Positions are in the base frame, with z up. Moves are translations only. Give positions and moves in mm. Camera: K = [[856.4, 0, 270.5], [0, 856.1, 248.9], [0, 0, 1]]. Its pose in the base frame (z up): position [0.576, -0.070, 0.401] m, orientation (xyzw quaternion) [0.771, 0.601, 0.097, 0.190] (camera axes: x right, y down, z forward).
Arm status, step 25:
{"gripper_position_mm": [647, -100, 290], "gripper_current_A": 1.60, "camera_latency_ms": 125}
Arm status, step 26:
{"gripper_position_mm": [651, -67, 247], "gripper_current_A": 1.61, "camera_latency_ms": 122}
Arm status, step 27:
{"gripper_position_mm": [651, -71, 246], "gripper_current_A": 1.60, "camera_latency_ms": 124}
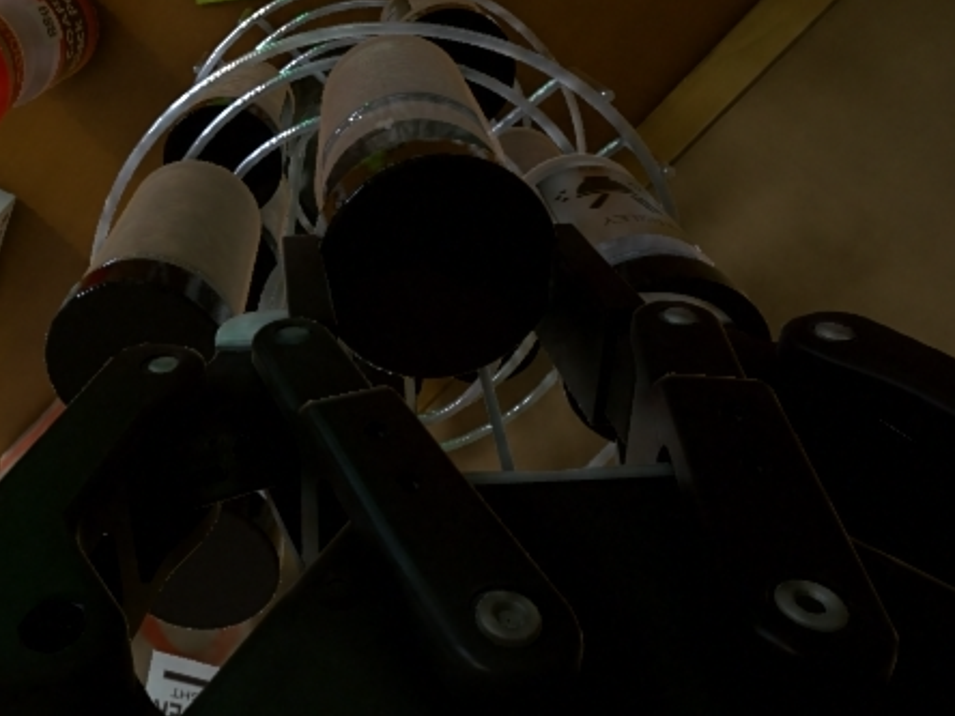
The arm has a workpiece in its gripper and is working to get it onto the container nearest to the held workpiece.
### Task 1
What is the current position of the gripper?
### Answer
[651, -71, 246]
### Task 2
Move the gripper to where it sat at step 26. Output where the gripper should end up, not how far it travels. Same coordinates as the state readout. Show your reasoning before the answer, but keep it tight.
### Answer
Now at [651, -71, 246]
Move by [0, 4, 1]
x: 651 + 0 = 651
y: -71 + 4 = -67
z: 246 + 1 = 247
So: [651, -67, 247]
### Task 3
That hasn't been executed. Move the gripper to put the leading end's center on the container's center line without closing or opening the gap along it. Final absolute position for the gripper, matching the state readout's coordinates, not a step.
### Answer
[648, -72, 246]
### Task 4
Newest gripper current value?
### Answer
1.60 A
